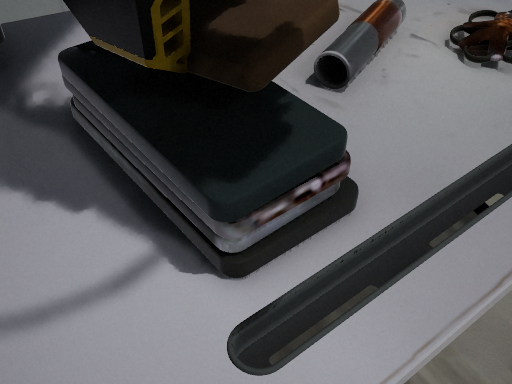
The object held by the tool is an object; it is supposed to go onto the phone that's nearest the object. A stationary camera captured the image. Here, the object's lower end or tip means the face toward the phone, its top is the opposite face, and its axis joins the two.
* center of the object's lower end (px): [225, 35]
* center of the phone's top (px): [188, 87]
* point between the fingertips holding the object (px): [221, 33]
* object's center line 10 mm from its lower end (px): [219, 16]
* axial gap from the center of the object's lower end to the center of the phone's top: 19 mm
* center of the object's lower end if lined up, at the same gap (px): [184, 51]
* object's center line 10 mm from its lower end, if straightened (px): [224, 15]
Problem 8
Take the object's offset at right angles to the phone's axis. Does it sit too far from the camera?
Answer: Yes.
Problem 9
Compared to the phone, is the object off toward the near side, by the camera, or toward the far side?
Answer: Toward the far side, 15 mm.
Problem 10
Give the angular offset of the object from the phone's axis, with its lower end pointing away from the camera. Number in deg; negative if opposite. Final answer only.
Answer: 3
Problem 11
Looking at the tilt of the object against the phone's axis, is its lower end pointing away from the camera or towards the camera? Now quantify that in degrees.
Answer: 3° away
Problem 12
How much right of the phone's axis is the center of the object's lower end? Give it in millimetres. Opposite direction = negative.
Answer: 19
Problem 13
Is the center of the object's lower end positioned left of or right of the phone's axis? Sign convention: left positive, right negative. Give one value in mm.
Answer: -19
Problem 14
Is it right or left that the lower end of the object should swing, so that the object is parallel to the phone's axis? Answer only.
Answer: left
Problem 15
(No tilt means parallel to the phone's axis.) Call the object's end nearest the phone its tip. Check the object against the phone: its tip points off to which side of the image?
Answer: Right
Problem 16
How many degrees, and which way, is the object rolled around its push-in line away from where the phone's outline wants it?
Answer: 11° counterclockwise.
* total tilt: 15°
